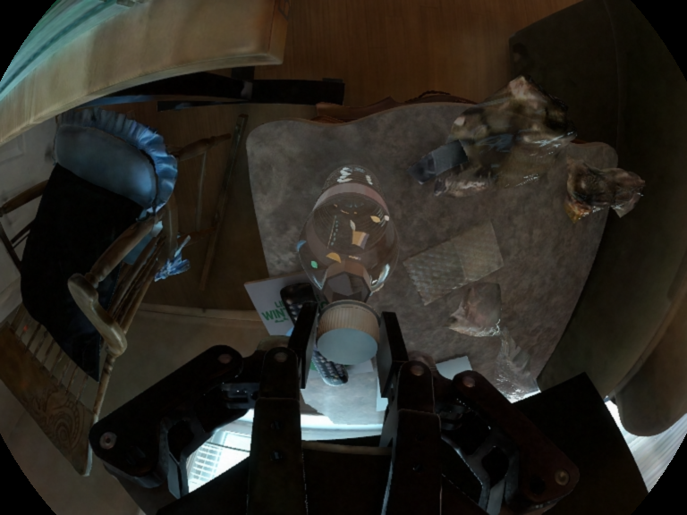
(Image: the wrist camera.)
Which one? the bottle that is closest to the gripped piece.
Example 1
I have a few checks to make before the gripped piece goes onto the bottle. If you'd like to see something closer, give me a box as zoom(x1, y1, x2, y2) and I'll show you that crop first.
zoom(250, 230, 380, 360)
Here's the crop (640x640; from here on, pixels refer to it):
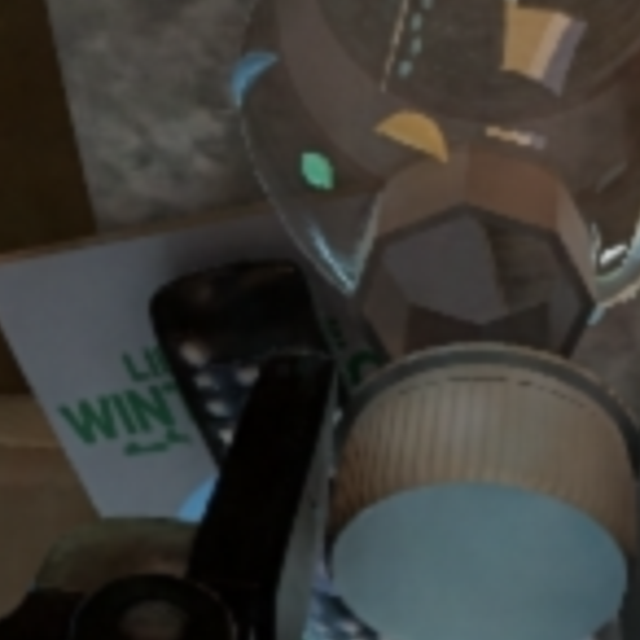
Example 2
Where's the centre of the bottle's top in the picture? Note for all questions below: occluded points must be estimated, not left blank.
(471, 309)
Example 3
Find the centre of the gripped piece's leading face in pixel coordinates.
(487, 455)
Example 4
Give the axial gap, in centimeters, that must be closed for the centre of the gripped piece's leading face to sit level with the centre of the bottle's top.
0.8 cm
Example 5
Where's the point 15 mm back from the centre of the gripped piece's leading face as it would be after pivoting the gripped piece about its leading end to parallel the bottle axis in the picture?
(482, 567)
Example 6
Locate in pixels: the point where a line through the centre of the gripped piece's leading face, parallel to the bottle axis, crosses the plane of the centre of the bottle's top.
(489, 402)
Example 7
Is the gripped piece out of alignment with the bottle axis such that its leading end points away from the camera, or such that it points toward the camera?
toward
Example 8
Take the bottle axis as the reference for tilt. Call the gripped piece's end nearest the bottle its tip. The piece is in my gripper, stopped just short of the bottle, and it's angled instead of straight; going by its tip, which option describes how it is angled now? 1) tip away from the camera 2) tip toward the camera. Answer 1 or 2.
2
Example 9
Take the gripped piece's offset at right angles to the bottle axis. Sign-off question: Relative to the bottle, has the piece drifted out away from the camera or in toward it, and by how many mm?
Out away from the camera, 12 mm
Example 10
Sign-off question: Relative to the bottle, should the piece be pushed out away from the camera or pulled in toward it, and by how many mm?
In toward the camera, 12 mm
